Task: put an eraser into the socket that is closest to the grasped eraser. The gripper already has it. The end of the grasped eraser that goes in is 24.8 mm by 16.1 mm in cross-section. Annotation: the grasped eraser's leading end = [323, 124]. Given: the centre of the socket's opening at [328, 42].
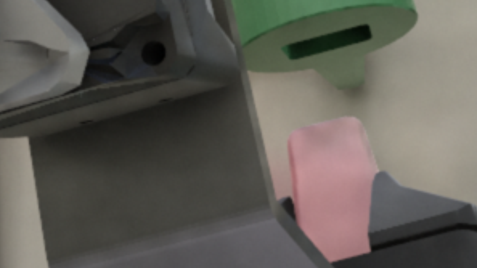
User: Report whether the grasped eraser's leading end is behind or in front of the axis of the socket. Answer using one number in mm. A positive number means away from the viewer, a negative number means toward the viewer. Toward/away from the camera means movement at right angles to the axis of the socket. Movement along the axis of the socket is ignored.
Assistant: -0.6

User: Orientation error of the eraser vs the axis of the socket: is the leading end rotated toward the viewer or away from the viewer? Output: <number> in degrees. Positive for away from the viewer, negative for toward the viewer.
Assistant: -1

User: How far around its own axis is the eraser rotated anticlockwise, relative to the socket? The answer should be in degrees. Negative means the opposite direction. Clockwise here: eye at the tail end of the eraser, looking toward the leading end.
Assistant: -2

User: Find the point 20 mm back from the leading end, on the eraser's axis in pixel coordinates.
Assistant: [339, 192]

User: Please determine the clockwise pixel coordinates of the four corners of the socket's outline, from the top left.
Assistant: [279, 46], [368, 23], [372, 39], [290, 60]

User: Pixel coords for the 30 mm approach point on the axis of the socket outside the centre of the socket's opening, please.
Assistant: [351, 137]

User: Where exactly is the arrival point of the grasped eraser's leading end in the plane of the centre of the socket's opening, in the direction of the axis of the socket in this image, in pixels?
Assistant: [306, 47]
